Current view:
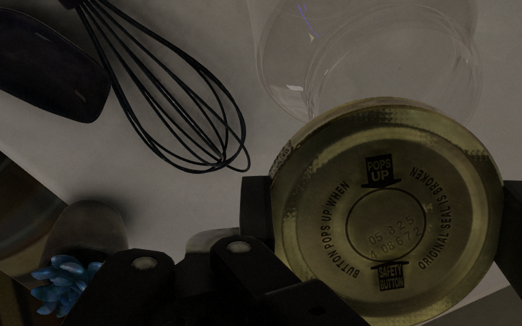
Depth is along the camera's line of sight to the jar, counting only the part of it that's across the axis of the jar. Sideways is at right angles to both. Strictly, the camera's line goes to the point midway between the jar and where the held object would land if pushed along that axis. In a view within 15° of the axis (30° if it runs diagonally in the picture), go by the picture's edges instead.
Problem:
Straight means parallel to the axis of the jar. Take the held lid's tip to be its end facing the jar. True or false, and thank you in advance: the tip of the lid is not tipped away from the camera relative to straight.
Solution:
False
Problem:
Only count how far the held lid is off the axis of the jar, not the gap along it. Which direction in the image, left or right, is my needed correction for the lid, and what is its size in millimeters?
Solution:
Right, 20 mm
